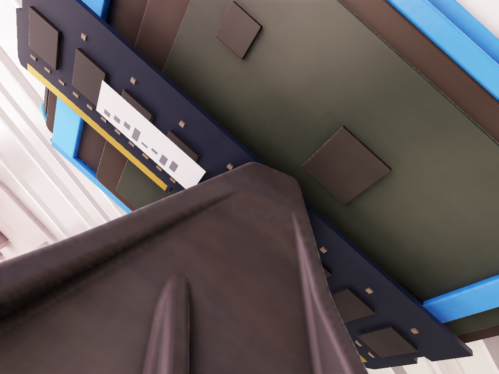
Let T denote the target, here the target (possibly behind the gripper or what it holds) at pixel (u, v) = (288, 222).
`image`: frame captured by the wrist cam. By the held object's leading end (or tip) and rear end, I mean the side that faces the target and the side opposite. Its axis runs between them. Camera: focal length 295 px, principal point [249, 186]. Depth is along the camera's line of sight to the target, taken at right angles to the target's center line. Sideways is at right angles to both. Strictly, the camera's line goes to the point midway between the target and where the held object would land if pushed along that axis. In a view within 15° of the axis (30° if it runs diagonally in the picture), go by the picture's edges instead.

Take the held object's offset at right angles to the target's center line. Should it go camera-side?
No.
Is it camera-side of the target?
Yes.
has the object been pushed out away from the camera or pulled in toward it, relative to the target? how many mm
pulled in toward the camera, 2.4 mm
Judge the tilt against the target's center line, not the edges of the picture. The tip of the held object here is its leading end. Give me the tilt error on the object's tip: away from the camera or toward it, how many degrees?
Toward the camera, 3°
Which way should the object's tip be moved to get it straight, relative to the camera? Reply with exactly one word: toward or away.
away
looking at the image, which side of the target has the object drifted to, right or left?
left
